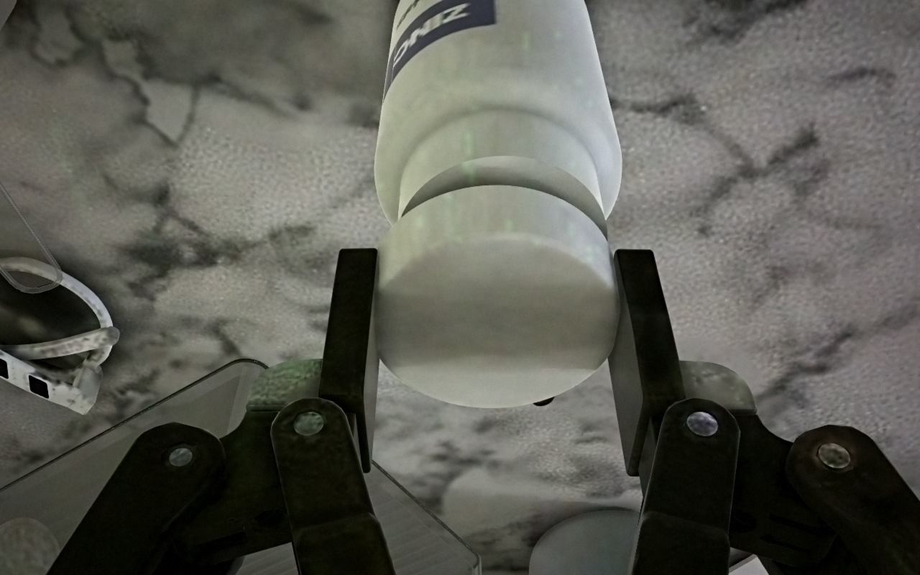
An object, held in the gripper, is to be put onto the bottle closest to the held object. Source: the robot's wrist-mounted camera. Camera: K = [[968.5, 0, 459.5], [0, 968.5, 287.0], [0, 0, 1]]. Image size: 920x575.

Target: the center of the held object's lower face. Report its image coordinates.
[492, 280]
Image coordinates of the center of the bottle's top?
[501, 246]
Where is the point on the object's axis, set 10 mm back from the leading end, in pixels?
[494, 316]
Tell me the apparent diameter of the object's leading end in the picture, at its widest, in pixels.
243 px
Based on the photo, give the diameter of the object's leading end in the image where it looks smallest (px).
176 px
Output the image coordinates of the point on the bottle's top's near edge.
[497, 155]
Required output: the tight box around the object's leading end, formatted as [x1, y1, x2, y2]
[371, 183, 613, 361]
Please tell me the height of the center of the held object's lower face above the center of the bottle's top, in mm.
3 mm
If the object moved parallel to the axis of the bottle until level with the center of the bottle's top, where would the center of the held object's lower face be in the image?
[492, 270]
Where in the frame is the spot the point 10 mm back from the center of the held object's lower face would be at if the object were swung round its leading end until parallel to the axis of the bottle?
[494, 313]
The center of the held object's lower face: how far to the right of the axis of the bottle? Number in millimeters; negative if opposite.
-2
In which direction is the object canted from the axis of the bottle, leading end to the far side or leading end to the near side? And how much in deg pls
near side, 4°
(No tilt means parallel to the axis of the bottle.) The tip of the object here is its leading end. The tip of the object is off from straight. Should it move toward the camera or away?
away
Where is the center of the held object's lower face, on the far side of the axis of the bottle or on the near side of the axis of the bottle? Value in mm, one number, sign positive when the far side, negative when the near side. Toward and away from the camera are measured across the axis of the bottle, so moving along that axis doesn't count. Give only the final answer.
6
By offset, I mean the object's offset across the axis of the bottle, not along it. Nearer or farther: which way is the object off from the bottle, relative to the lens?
Farther
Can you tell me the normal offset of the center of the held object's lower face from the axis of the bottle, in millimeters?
6 mm
